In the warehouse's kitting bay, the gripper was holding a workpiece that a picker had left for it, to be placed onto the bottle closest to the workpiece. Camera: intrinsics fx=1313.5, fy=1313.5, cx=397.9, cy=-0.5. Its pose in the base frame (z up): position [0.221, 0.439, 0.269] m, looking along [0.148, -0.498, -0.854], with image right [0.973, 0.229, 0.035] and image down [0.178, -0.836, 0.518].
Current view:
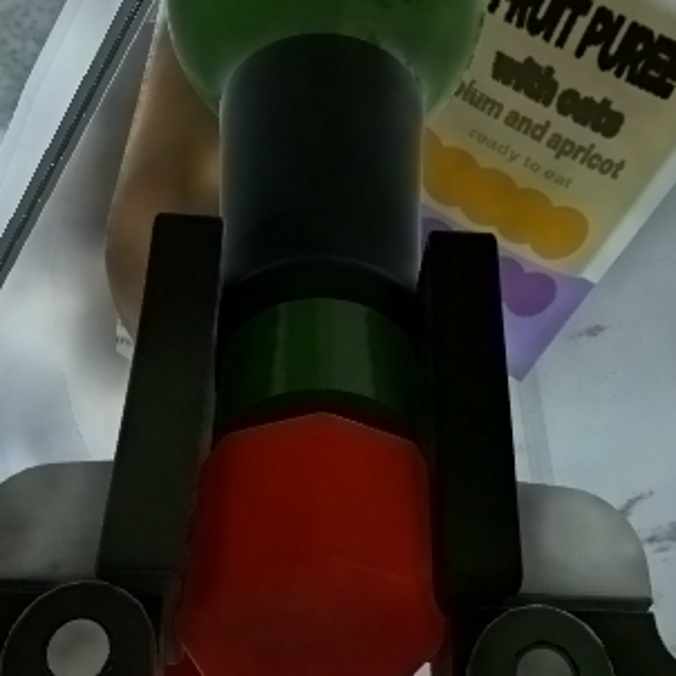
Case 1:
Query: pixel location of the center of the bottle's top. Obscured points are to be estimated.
(318, 461)
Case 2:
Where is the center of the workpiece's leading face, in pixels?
(313, 497)
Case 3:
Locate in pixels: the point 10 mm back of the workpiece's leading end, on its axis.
(311, 593)
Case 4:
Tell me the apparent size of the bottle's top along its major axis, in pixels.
207
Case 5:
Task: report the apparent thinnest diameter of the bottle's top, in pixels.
139
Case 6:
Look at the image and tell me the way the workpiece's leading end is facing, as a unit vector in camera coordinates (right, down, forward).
[-0.03, -0.54, 0.84]
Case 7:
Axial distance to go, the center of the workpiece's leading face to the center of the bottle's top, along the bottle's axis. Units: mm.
3 mm
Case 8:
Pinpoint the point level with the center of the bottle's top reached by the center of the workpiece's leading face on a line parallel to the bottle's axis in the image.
(313, 472)
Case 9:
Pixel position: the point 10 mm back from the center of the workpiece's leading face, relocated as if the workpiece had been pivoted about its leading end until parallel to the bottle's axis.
(311, 592)
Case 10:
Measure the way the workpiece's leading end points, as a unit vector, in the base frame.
[0.00, 0.02, -1.00]
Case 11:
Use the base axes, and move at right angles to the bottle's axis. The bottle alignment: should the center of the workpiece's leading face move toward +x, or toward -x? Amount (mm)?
0 mm
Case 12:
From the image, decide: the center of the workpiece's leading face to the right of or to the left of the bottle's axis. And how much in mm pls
0 mm
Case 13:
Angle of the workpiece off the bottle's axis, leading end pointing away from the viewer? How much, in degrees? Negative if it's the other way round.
-1
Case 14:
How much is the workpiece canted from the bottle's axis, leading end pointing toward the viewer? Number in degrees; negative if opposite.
+1
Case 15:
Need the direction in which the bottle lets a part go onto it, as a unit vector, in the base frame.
[0.00, 0.00, -1.00]
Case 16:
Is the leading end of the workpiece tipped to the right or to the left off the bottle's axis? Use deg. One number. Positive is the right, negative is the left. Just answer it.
0
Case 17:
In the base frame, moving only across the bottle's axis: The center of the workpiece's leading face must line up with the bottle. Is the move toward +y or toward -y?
+y
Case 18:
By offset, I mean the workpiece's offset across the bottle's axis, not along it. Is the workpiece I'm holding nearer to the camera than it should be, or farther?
It's farther than it should be.
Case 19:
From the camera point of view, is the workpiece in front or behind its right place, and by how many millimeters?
Behind, 2 mm
